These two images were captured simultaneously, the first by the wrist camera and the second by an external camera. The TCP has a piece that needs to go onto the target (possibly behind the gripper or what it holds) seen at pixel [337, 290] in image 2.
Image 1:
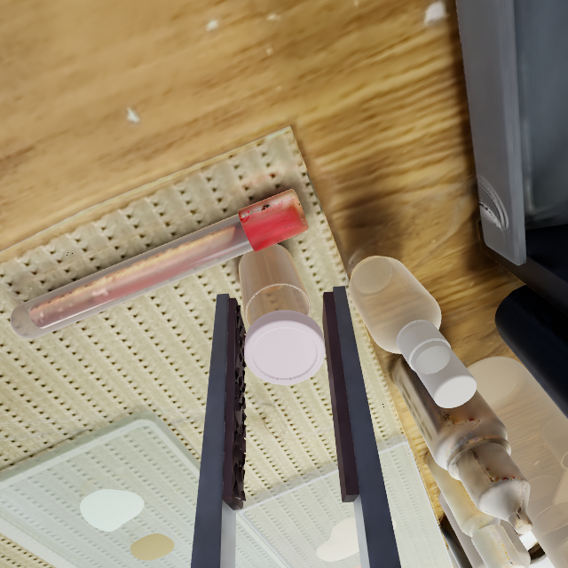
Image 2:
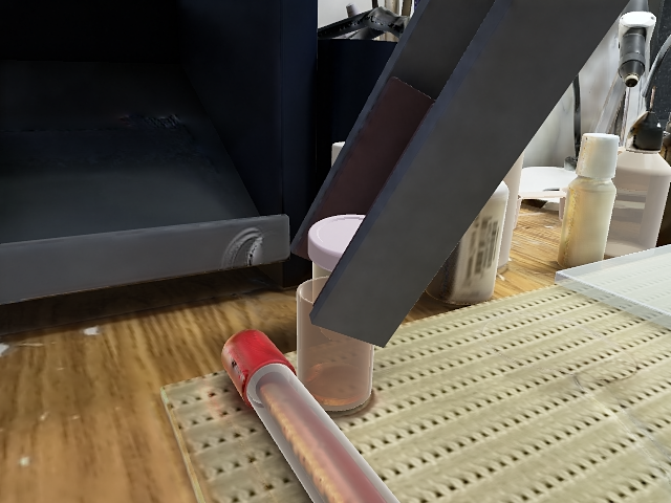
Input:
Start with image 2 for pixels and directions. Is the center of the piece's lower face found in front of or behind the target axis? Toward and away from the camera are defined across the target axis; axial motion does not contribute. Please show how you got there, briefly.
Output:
Image 2: leading end at [353, 252], target at [337, 290]
Image 1: leading end at [284, 342], target at [278, 312]
Let g be the gap along the axis, d the offset away from image 2's camera, and s the offset to the right in image 2
s ≈ 4.0 mm
In image 2 it looks 9.9 mm out along the axis: 0.92 g + 0.39 d - 0.01 s = 9.9
In image 1 it looks -0.7 mm across the axis (right is positive): 0.93 d - 0.37 s = -0.7
Solving: g = 10.4 mm, d = 0.8 mm
Answer: Behind

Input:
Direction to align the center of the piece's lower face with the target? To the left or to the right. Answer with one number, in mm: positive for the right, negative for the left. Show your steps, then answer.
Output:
Leading end at [353, 252], target at [337, 290]
Gap along the axis ≈ 10.4 mm
Pushed straight on, it lands at [352, 289]
Its miss has a component of 15.2 px to the right
Scale that way ≈ 3.79 px/mm
Offset = 15.2 / 3.79 = 4.0 mm
Answer: -4.0

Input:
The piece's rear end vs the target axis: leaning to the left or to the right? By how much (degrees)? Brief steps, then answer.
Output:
Leading end at [353, 252]
10 mm back along its center line: [354, 217]
If it were straight, that would be at [354, 214]
The difference has a component of 0.1 px to the left
At about 3.99 px/mm, that's 0.1 / 3.99 = 0.0 mm
Its rear end leans asin(0.0 / 10) = 0° that way
Answer: 0 degrees

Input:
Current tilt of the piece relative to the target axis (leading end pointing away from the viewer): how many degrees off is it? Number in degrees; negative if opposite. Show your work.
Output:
Leading end at [353, 252]
10 mm back along its center line: [354, 217]
If it were straight, that would be at [354, 214]
The difference has a component of 1.7 px toward the viewer
At about 1.04 px/mm, that's 1.7 / 1.04 = 1.6 mm
Its rear end leans asin(1.6 / 10) = 9° that way, so its leading end points away from the viewer
Answer: 9
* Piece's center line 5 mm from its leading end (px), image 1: [284, 353]
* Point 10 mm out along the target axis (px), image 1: [283, 330]
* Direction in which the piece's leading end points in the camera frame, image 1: [0.00, -0.48, 0.88]
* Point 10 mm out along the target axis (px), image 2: [337, 254]
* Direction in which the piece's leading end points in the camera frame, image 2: [-0.01, 0.88, 0.48]
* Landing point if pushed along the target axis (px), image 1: [278, 322]
